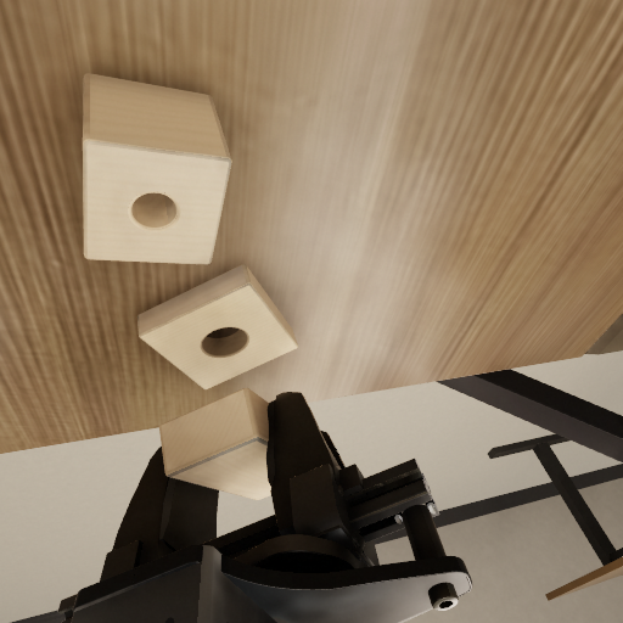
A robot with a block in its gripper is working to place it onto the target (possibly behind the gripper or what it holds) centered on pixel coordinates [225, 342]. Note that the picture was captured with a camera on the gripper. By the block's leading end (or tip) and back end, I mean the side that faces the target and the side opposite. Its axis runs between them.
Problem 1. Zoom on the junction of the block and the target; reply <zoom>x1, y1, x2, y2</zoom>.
<zoom>60, 210, 400, 550</zoom>
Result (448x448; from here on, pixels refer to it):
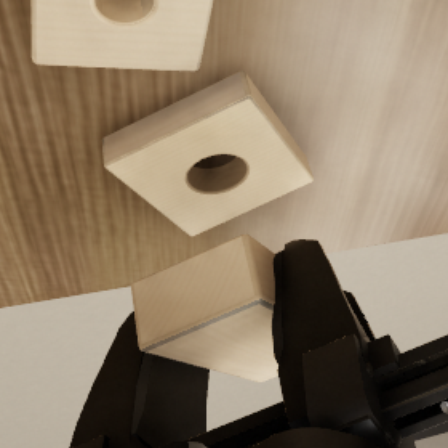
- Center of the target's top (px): [217, 174]
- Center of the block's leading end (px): [245, 288]
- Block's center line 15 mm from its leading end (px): [259, 345]
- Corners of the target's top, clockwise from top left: [100, 166], [251, 94], [316, 181], [191, 239]
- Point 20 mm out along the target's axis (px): [230, 233]
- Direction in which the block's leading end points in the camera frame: [-0.30, -0.79, 0.54]
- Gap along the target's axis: 34 mm
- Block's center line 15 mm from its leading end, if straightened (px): [258, 343]
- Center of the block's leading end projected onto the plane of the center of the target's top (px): [223, 184]
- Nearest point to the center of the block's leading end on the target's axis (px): [240, 280]
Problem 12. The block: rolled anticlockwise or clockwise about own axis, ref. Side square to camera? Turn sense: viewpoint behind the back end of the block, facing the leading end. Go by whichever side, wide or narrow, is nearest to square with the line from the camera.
Anticlockwise
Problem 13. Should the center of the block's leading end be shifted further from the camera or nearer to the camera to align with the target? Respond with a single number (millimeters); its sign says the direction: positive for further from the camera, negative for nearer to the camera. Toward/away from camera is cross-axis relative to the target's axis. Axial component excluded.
-5
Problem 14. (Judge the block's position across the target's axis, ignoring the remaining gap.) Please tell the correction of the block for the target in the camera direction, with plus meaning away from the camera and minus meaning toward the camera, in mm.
-5 mm
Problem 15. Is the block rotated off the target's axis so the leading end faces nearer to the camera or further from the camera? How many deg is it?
Nearer, 5°
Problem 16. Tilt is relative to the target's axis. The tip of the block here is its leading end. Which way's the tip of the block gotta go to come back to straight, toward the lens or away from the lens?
Away
